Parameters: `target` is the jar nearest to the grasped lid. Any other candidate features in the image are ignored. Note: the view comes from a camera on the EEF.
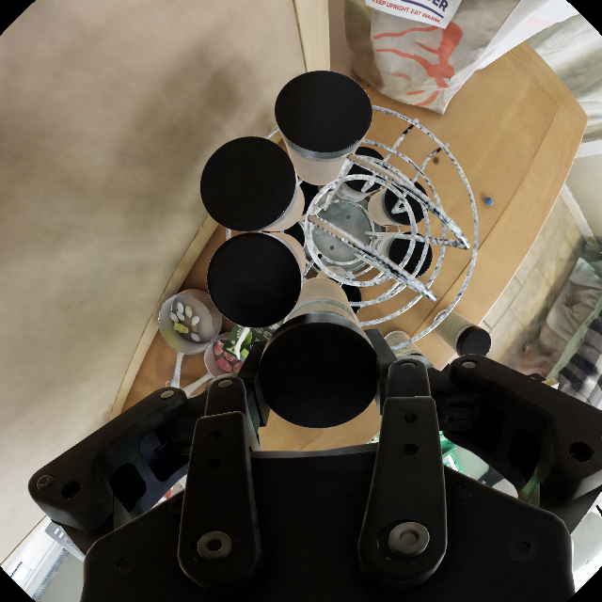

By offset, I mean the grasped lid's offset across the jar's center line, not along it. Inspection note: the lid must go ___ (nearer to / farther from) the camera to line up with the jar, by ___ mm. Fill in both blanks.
Farther from, 4 mm
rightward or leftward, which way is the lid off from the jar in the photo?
leftward
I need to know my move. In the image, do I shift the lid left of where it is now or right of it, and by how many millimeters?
Right of it, 2 mm
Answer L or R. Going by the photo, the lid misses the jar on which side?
L
